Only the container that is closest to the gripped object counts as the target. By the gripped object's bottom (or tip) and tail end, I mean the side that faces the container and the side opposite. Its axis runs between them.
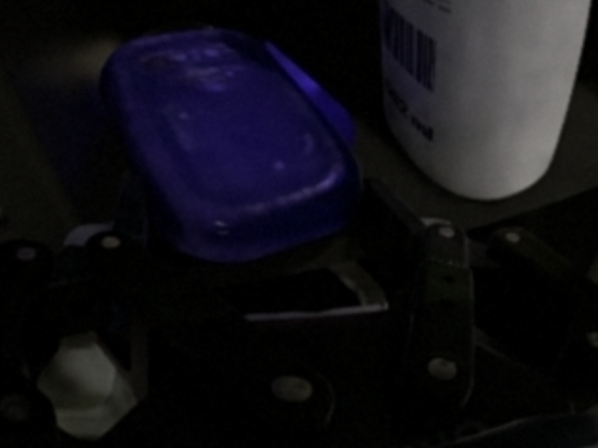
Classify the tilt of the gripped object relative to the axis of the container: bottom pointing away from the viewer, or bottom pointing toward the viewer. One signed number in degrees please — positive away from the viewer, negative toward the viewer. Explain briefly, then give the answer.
Bottom at (220, 127)
10 mm back along its center line: (222, 106)
If it were straight, that would be at (214, 105)
The difference has a component of 1.0 px toward the viewer
At about 1.74 px/mm, that's 1.0 / 1.74 = 0.6 mm
Its tail end leans asin(0.6 / 10) = 3° that way, so its bottom points away from the viewer
Final answer: 3
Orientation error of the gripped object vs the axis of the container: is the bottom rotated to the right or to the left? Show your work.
Bottom at (220, 127)
10 mm back along its center line: (222, 106)
If it were straight, that would be at (214, 105)
The difference has a component of 7.9 px to the right
At about 2.92 px/mm, that's 7.9 / 2.92 = 2.7 mm
Its tail end leans asin(2.7 / 10) = 16° that way, so its bottom points to the left
Final answer: Left
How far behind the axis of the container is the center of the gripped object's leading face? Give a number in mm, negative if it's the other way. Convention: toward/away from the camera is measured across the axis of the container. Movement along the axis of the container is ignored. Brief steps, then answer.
Bottom at (220, 127), container at (231, 104)
Gap along the axis ≈ 14.5 mm
Pushed straight on, it lands at (227, 157)
Its miss has a component of 51.0 px toward the viewer
Scale that way ≈ 1.6 px/mm
Offset = 51.0 / 1.6 = 31.9 mm
Final answer: -31.9
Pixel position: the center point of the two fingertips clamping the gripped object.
(249, 194)
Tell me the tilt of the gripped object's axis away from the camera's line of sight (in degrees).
49 degrees
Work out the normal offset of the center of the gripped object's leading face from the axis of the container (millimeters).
32.4 mm
